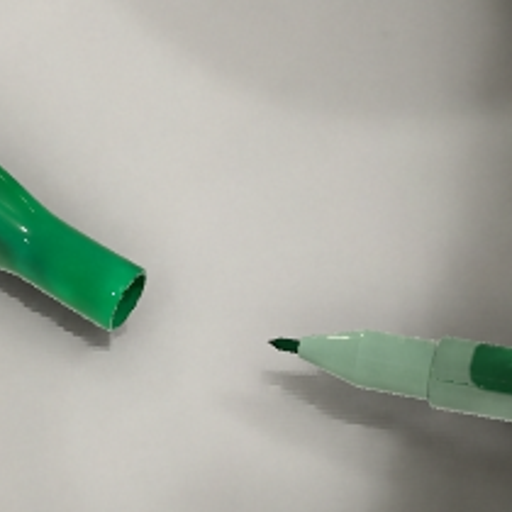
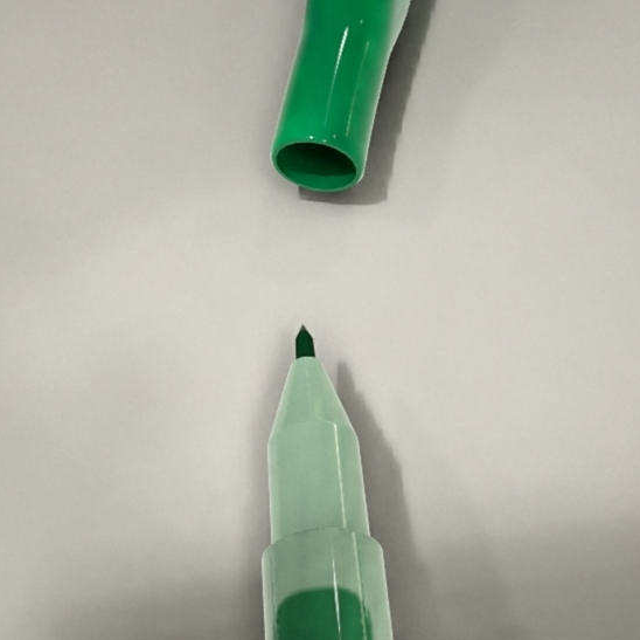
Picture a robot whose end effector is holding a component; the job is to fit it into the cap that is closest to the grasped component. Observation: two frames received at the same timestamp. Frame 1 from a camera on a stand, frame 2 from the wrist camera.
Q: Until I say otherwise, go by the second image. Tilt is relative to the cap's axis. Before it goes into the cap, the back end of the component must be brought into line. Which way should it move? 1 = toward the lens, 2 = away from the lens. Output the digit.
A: 2

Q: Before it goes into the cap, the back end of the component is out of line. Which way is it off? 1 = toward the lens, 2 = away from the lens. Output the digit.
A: 1

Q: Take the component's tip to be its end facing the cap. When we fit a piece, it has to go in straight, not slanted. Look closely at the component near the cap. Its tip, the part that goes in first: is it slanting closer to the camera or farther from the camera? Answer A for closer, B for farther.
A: B

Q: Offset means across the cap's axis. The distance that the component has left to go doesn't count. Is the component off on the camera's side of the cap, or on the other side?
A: the camera's side

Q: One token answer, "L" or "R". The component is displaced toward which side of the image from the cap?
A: R

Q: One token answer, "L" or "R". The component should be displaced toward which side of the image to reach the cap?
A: L

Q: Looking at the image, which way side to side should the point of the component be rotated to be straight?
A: Right

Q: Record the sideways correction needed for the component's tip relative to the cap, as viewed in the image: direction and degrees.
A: Right, 13°
